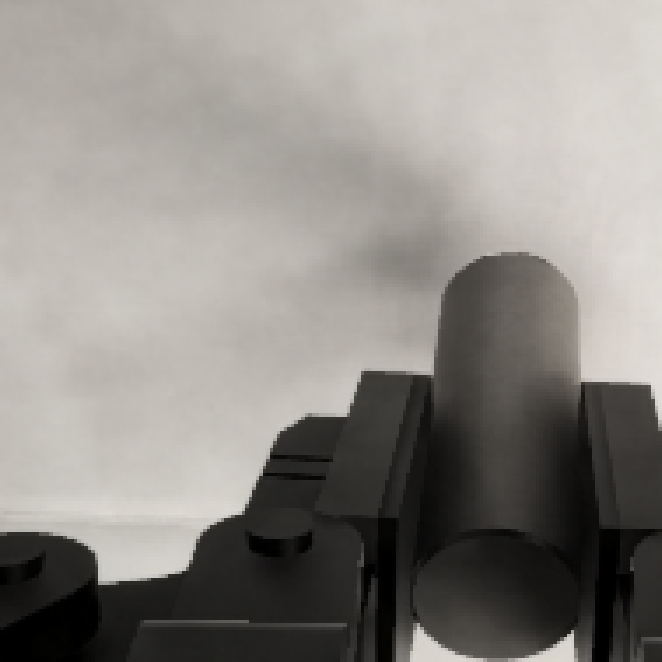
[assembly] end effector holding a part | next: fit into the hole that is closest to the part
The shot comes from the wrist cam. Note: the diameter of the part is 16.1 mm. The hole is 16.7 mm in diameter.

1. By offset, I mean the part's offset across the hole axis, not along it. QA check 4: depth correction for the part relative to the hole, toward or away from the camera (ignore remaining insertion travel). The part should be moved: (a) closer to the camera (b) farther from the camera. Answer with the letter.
b

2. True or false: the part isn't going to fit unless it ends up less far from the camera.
False

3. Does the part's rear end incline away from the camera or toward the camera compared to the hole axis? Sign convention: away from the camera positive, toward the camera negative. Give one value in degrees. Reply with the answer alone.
11

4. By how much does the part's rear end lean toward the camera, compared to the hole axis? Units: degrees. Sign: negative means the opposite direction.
-11

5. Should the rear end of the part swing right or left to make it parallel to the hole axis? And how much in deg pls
right, 1°

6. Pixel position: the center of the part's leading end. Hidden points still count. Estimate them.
(510, 311)

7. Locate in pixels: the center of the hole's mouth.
(510, 315)

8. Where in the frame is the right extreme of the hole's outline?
(577, 317)

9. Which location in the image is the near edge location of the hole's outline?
(511, 251)

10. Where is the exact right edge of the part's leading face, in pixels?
(579, 313)

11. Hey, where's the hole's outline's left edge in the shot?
(442, 314)

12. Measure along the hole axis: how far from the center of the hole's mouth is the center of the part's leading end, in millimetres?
14.0 mm

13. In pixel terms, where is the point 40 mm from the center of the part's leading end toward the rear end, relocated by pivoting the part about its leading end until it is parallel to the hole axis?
(506, 468)

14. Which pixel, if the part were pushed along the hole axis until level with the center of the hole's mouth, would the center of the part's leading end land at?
(511, 269)
